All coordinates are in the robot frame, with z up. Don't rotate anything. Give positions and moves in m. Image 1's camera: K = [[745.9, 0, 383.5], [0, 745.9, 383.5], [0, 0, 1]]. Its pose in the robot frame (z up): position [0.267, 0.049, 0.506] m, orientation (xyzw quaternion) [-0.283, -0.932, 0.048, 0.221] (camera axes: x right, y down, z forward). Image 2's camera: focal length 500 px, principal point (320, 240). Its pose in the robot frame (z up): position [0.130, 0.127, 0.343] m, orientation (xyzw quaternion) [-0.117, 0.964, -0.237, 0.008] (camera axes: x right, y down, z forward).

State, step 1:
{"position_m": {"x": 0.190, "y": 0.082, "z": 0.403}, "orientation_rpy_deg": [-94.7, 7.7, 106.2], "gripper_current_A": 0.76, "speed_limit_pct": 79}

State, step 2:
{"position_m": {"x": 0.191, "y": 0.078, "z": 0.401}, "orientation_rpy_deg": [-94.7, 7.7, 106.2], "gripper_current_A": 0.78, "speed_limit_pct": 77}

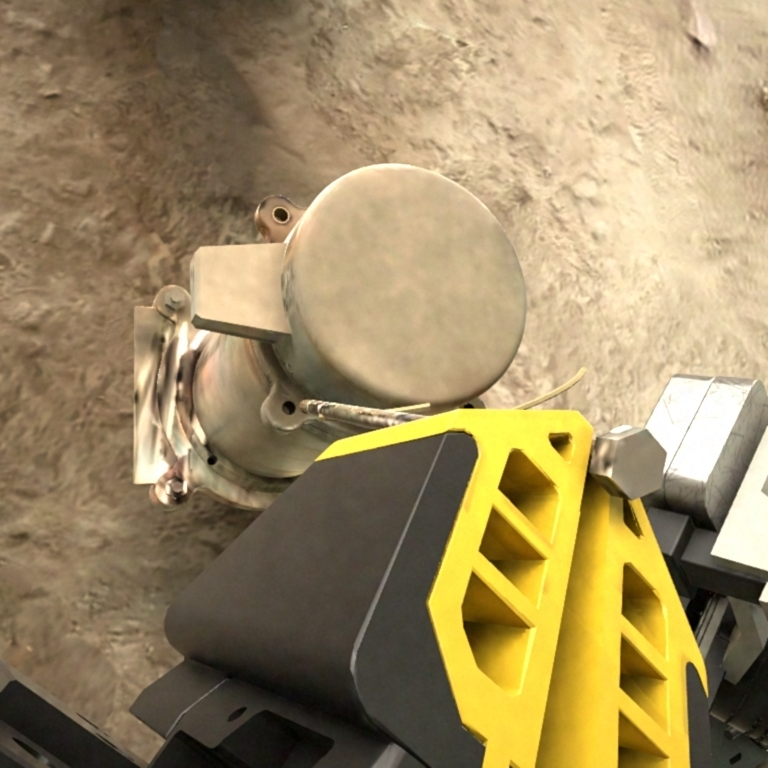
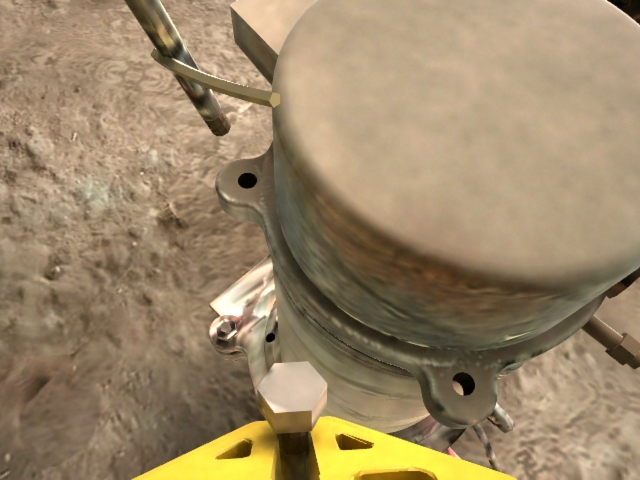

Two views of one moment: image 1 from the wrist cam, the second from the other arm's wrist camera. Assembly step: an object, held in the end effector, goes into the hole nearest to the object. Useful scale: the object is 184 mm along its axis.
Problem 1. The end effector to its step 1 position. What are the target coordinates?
{"x": 0.190, "y": 0.082, "z": 0.403}
